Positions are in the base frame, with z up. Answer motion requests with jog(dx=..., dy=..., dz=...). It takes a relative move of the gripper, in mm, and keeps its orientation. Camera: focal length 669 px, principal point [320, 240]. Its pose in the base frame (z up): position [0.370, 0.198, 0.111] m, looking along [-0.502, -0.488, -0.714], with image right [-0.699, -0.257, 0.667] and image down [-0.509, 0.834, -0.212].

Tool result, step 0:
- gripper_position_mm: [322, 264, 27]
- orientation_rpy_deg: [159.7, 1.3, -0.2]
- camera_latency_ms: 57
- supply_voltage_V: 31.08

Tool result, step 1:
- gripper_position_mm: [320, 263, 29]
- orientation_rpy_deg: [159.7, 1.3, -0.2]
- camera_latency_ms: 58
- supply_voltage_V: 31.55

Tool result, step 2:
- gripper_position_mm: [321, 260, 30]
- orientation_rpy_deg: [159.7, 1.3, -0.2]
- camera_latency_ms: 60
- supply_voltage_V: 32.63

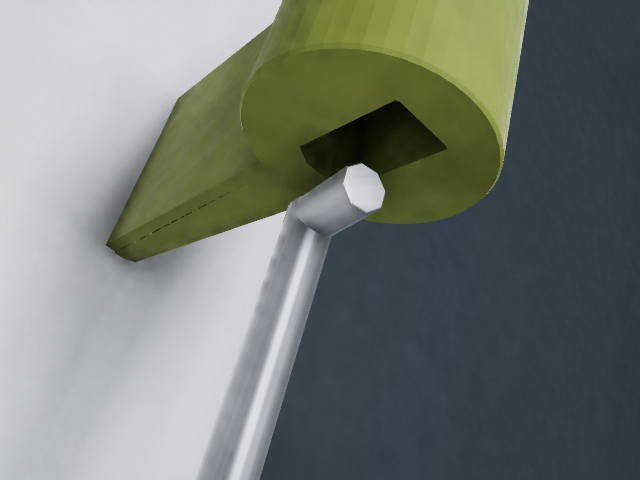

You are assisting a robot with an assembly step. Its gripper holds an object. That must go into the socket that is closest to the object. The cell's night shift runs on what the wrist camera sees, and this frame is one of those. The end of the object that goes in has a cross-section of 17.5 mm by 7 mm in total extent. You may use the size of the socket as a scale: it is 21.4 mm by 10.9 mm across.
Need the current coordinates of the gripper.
[321, 260, 30]
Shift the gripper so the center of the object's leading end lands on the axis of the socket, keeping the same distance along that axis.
jog(dx=1, dy=0, dz=6)
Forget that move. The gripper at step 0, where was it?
[322, 264, 27]
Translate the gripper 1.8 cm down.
jog(dx=0, dy=0, dz=-18)
